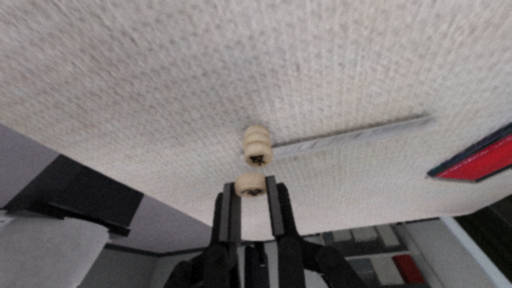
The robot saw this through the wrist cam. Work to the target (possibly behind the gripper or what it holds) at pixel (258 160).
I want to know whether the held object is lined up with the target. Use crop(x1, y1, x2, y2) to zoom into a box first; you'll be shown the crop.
crop(190, 110, 290, 210)
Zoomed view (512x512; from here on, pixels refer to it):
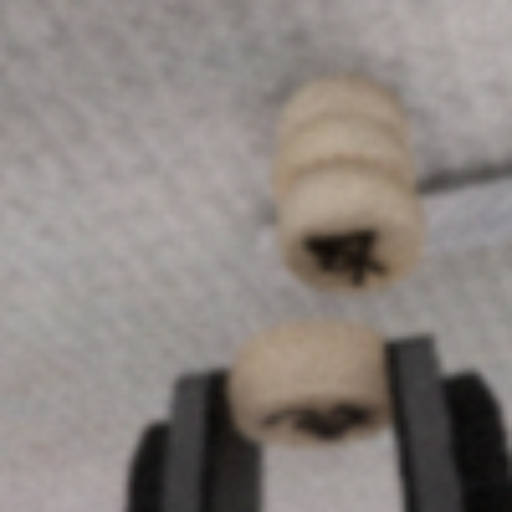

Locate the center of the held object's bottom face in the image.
[313, 351]

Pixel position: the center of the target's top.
[353, 256]

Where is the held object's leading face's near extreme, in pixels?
[310, 315]

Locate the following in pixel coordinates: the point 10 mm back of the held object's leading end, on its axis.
[317, 416]

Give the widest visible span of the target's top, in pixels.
144

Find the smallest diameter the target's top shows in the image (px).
88

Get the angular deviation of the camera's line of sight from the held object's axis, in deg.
66

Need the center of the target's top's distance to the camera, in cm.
13.0 cm

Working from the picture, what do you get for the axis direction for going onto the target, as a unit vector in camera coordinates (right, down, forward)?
[-0.04, -0.72, 0.69]

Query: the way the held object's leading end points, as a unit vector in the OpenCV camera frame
[-0.07, -0.80, 0.59]

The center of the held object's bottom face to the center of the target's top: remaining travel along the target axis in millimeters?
16.3 mm

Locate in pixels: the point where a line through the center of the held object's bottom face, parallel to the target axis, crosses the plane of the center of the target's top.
[311, 263]

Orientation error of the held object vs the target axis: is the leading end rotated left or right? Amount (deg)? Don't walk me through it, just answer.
2 degrees left

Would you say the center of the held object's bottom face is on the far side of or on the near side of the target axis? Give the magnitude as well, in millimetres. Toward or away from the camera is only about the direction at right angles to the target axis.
1.4 mm to the far side

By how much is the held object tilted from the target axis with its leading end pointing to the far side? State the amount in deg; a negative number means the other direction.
-7

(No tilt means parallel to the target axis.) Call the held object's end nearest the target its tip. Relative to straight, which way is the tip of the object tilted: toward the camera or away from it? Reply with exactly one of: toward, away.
toward

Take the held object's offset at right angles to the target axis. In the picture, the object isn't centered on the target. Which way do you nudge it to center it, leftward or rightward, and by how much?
Rightward, 6.8 mm

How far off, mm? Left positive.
6.8 mm
